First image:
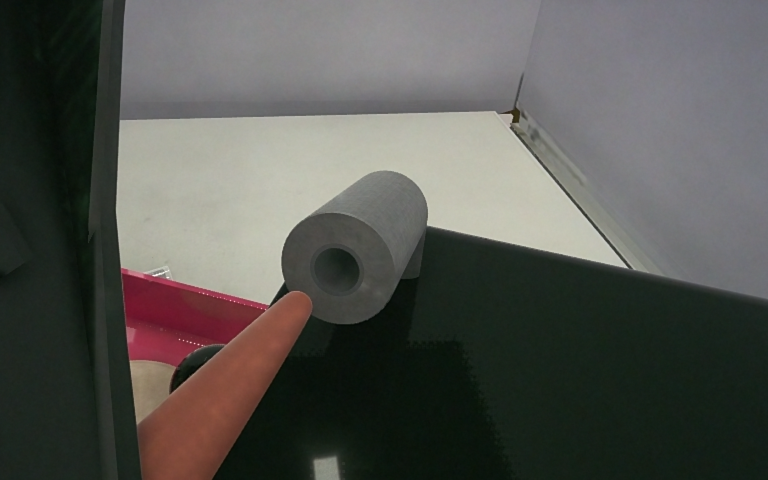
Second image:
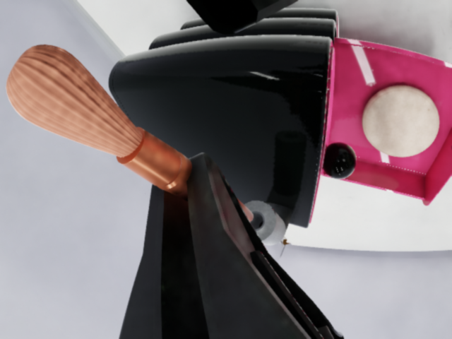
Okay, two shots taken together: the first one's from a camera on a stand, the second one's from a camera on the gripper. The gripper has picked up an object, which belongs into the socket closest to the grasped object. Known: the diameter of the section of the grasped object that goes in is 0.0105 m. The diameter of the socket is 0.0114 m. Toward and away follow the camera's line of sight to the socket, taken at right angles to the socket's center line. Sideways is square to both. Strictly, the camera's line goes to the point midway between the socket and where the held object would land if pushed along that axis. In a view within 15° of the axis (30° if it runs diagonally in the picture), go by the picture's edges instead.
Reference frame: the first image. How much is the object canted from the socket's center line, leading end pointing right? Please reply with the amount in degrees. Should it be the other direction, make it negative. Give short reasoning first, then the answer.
Leading end at x=299, y=302
30 mm back along its center line: x=229, y=386
If it were straight, that would be at x=226, y=385
The difference has a component of 3.3 px right
At about 6.17 px/mm, that's 3.3 / 6.17 = 0.5 mm
Its rear end leans asin(0.5 / 30) = 1° that way, so its leading end points left
Answer: -1
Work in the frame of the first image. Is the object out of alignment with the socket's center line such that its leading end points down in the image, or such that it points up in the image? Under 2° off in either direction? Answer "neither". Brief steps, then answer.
Leading end at x=299, y=302
30 mm back along its center line: x=229, y=386
If it were straight, that would be at x=226, y=385
The difference has a component of 0.4 px down in the image
At about 5.82 px/mm, that's 0.4 / 5.82 = 0.1 mm
Its rear end leans asin(0.1 / 30) = 0° that way
Answer: neither
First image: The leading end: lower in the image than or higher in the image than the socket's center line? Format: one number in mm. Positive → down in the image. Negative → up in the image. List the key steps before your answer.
Leading end at x=299, y=302, socket at x=336, y=270
Gap along the axis ≈ 20.2 mm
Pushed straight in, it lands at x=330, y=268
Its miss has a component of 1.5 px up in the image
Scale that way ≈ 3.87 px/mm
Offset = 1.5 / 3.87 = 0.4 mm
Answer: -0.4
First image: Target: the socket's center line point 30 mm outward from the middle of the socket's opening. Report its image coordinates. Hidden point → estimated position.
x=288, y=327
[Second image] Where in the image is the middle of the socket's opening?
x=255, y=221
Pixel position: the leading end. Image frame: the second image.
x=249, y=217
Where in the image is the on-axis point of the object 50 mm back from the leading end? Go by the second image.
x=211, y=195
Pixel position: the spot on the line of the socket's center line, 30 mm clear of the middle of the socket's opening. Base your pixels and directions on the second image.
x=241, y=213
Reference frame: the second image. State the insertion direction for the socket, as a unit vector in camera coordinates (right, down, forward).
[0.37, 0.36, 0.86]
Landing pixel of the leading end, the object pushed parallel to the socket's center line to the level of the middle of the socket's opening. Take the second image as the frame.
x=257, y=221
